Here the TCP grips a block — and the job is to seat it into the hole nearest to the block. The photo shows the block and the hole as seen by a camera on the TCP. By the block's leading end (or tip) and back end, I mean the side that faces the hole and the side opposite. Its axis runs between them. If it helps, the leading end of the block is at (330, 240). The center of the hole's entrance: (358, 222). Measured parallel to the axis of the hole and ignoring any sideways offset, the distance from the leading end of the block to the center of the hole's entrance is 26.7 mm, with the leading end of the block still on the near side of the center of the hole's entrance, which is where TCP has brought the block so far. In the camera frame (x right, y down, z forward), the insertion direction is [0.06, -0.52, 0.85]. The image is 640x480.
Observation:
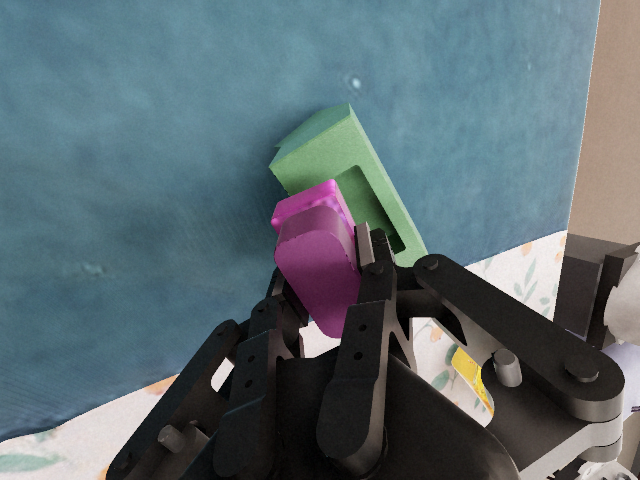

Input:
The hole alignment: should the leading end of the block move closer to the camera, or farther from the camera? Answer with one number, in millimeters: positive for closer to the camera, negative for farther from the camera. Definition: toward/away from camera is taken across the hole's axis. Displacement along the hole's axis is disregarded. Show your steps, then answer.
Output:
Leading end at (330, 240), hole at (358, 222)
Gap along the axis ≈ 26.7 mm
Pushed straight in, it lands at (331, 217)
Its miss has a component of 5.5 px closer to the camera
Scale that way ≈ 1.43 px/mm
Offset = 5.5 / 1.43 = 3.8 mm
Answer: -3.8
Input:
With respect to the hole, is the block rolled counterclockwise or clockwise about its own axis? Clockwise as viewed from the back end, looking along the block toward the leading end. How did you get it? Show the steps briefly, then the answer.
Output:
Across its leading end, its midline runs from (303, 250) to (358, 230)
Matched to the hole, that would run from (305, 253) to (356, 227)
So it's rolled about 7° clockwise
Answer: Clockwise
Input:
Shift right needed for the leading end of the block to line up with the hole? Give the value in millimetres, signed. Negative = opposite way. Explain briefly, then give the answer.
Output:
Leading end at (330, 240), hole at (358, 222)
Gap along the axis ≈ 26.7 mm
Pushed straight in, it lands at (331, 217)
Its miss has a component of 26.9 px left
Scale that way ≈ 1.63 px/mm
Offset = 26.9 / 1.63 = 16.5 mm
Answer: 16.5
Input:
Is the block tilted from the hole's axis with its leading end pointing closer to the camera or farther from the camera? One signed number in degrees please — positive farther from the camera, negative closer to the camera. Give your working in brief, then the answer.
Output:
Leading end at (330, 240)
30 mm back along its center line: (329, 275)
If it were straight, that would be at (328, 275)
The difference has a component of 0.4 px farther from the camera
At about 1.73 px/mm, that's 0.4 / 1.73 = 0.2 mm
Its back end leans asin(0.2 / 30) = 0° that way
Answer: 0
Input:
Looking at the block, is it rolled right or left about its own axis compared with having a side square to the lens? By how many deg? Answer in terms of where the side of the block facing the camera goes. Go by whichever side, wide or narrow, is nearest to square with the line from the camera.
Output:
25° left
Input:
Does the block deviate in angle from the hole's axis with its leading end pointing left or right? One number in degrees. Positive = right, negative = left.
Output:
-1
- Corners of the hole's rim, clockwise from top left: (306, 193), (357, 163), (407, 249), (359, 270)
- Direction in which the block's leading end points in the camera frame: [0.04, -0.53, 0.85]
